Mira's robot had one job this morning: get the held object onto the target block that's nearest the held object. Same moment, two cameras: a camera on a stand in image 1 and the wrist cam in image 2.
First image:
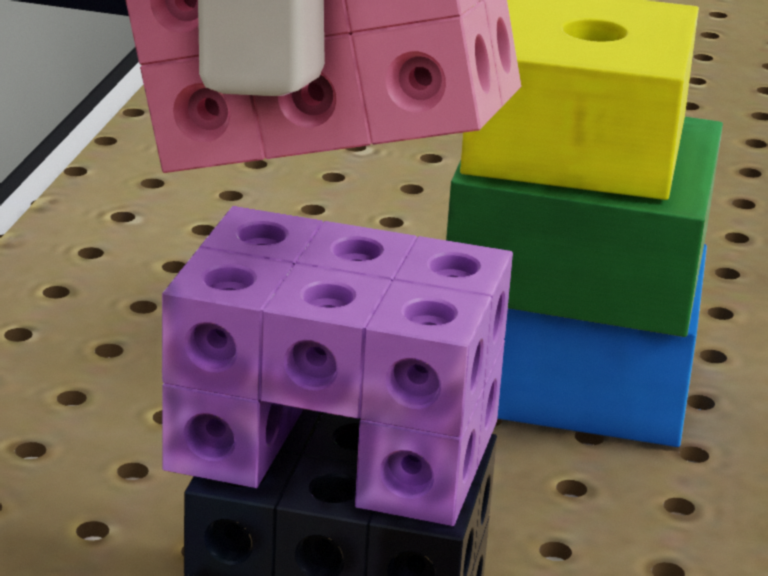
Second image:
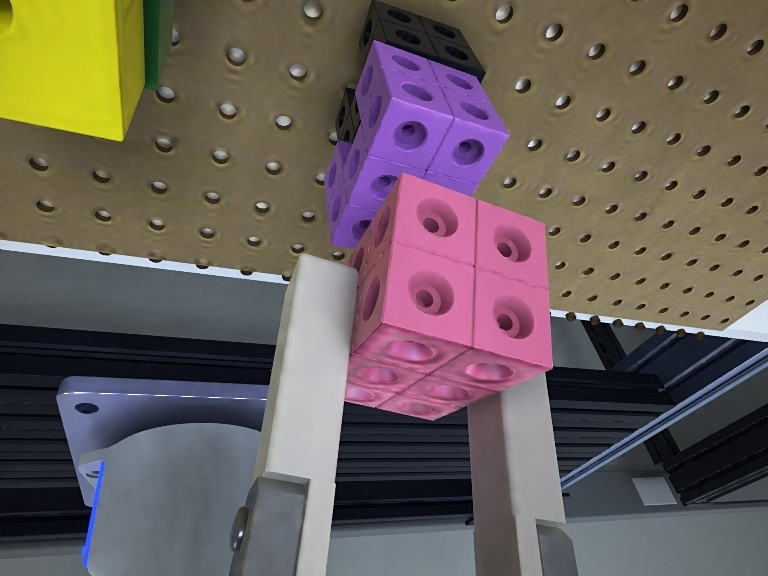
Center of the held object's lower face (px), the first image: (347, 129)
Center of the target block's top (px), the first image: (342, 270)
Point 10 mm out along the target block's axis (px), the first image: (345, 224)
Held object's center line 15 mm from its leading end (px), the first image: (332, 50)
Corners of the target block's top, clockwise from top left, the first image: (230, 203), (515, 250), (470, 346), (159, 292)
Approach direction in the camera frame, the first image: [-0.05, 0.88, 0.46]
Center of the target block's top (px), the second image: (413, 194)
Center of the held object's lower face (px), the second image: (425, 255)
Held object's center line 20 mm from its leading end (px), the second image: (420, 315)
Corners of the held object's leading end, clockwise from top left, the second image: (401, 170), (545, 222), (441, 311), (334, 280)
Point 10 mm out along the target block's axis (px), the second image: (419, 213)
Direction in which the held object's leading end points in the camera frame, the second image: [0.12, -0.87, 0.49]
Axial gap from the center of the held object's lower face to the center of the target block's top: 28.8 mm
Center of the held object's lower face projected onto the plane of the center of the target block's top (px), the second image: (408, 195)
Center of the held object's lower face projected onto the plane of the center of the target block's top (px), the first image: (340, 266)
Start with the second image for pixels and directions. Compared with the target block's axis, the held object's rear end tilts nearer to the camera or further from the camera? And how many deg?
8° further
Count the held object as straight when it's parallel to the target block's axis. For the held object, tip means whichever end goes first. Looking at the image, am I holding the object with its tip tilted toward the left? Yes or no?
No
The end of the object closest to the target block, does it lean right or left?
It leans right.
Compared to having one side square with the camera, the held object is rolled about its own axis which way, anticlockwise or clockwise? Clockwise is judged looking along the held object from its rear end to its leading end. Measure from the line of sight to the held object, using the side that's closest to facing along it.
Clockwise
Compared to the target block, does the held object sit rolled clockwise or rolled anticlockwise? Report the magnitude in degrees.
1° anticlockwise
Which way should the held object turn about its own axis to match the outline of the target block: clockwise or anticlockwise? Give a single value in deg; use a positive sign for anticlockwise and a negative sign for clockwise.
-1
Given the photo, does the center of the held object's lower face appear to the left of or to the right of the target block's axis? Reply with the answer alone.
Left
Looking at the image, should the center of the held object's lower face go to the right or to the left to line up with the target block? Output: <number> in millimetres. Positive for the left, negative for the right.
-1.7
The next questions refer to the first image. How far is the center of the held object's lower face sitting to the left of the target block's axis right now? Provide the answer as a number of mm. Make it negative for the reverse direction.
0.5
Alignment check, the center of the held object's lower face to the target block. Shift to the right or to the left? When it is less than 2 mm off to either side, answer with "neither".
neither
